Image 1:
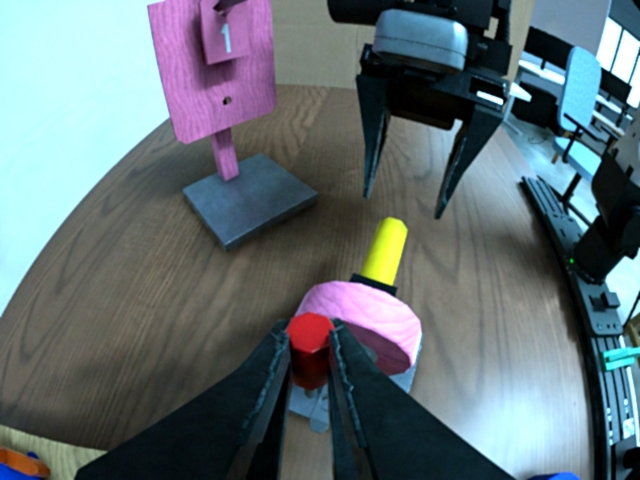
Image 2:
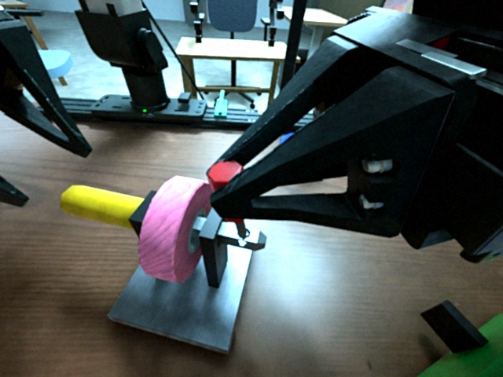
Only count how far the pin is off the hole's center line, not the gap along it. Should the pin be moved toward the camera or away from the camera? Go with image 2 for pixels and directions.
away from the camera
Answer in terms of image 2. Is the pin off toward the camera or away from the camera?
toward the camera
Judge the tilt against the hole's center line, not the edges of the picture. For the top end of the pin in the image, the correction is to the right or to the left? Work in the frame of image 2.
right
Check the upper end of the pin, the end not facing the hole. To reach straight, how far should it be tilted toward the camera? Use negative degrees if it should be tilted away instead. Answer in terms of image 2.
-2°
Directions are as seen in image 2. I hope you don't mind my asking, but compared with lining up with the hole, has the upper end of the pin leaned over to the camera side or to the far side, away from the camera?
Camera side
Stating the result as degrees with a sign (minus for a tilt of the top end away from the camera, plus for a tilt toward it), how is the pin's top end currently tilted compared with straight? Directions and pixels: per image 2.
+2°
